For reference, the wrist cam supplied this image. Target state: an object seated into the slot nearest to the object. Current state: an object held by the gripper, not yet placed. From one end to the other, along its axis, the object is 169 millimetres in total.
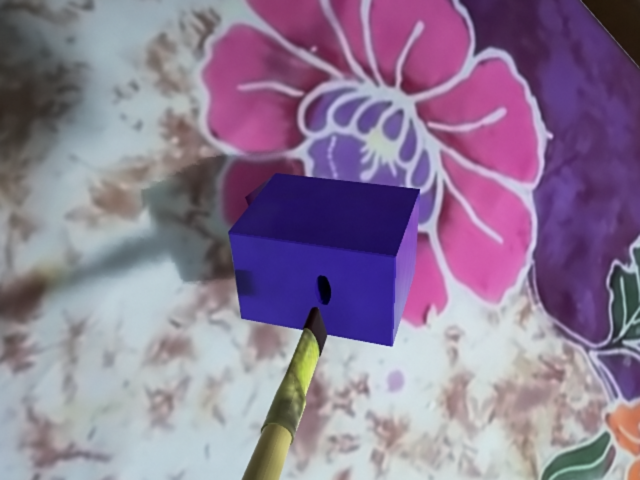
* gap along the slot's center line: 16.8 mm
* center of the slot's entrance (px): (322,290)
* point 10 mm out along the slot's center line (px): (312,311)
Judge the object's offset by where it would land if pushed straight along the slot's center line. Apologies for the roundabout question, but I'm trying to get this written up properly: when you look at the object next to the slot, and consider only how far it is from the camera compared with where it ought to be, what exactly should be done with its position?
Move it farther from the camera
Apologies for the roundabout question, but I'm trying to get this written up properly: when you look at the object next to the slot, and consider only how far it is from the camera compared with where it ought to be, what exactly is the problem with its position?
It's too close to the camera
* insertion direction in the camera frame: [0.30, -0.54, 0.79]
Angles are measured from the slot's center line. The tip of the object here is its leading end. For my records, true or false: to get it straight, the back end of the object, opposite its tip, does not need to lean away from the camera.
False
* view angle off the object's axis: 38°
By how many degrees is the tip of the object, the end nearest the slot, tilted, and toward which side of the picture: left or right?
3° to the left
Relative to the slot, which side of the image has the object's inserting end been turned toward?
Left
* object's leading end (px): (319,320)
